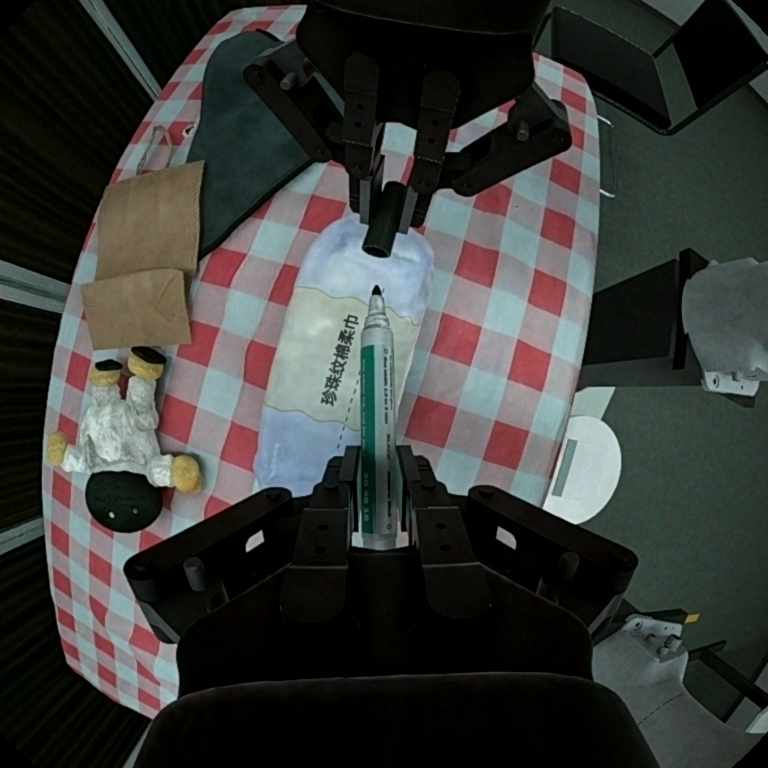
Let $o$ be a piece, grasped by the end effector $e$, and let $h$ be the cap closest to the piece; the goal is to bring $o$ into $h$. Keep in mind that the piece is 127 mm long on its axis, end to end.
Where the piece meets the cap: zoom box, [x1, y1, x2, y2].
[330, 230, 450, 350]
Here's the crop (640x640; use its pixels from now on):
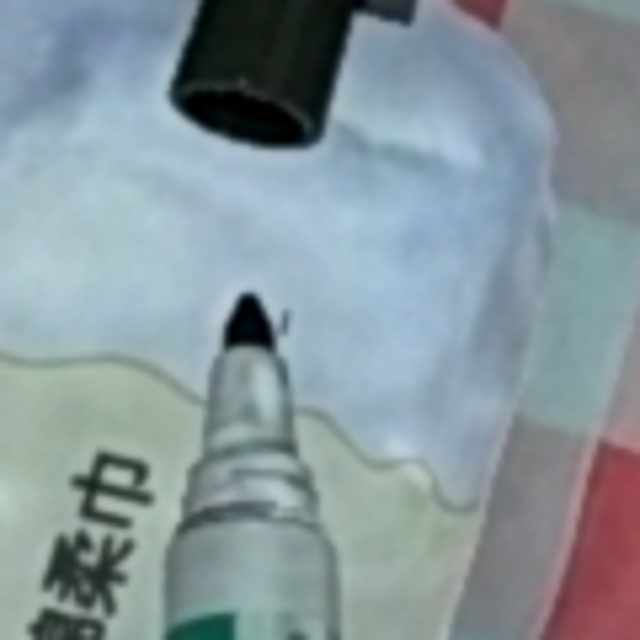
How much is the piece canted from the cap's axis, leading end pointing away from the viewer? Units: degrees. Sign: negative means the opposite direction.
+16
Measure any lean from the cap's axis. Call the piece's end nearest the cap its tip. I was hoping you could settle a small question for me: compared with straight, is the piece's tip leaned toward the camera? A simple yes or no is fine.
No
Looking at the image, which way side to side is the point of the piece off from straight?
Left
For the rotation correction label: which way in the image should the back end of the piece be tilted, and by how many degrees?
Left, 14°
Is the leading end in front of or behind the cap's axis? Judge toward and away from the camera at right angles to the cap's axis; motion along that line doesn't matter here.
in front
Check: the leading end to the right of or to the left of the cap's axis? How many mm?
right, 5.4 mm
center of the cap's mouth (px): x=244, y=117
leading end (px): x=248, y=295
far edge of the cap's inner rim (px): x=238, y=138
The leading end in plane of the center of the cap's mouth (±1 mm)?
no
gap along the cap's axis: 19.5 mm
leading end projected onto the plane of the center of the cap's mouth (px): x=302, y=114
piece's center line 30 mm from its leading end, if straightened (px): x=162, y=593
